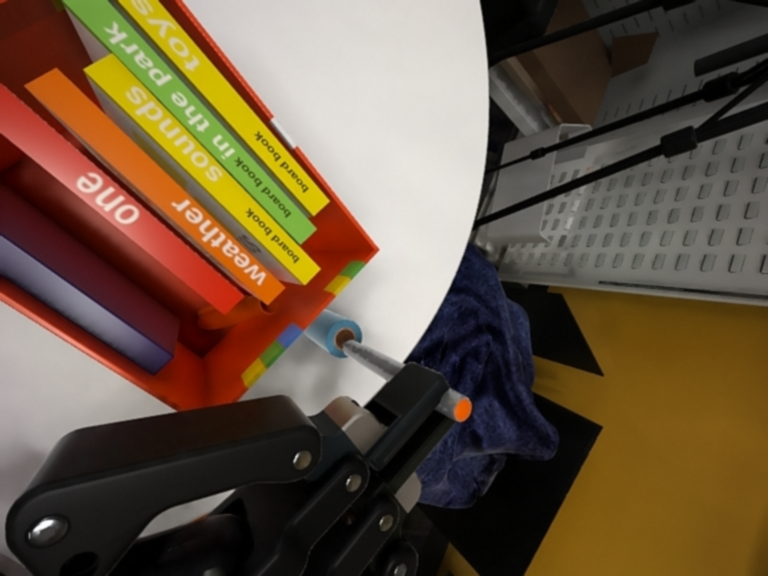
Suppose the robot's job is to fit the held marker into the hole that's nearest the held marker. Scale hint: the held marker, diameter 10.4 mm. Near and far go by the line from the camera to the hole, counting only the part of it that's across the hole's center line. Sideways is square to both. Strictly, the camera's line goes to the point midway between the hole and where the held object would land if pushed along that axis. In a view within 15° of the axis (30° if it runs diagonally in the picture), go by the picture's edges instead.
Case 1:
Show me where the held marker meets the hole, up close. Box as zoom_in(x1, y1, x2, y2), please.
zoom_in(310, 290, 410, 390)
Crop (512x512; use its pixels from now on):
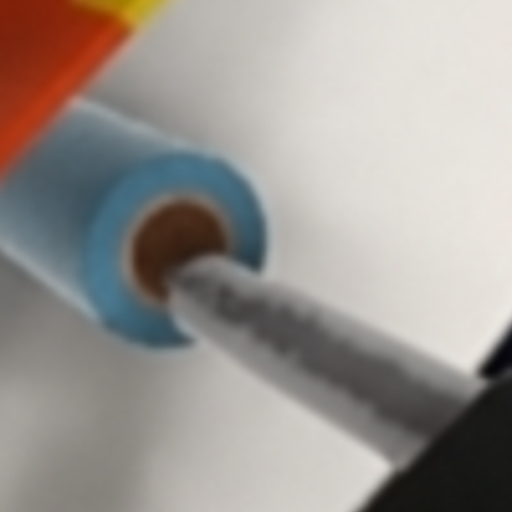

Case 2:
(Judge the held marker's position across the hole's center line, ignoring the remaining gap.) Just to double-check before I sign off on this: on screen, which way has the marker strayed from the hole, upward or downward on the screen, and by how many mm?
Downward, 2.8 mm

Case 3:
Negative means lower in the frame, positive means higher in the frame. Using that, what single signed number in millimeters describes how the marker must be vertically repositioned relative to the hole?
+2.8 mm

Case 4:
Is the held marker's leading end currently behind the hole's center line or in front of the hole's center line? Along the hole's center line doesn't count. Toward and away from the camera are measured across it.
In front

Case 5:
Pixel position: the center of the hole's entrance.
(179, 251)

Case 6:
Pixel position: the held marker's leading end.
(169, 274)

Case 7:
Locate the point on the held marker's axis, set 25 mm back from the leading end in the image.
(266, 328)

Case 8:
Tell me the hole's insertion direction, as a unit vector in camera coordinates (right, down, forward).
[-0.51, -0.10, 0.86]

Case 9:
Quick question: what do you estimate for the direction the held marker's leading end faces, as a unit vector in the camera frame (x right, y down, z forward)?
[-0.51, -0.08, 0.86]

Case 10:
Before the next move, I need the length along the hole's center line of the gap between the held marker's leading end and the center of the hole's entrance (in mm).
5.6 mm

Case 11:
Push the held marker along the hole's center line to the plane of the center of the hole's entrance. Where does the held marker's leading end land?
(151, 263)

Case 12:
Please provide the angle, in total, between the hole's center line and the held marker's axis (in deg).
1°
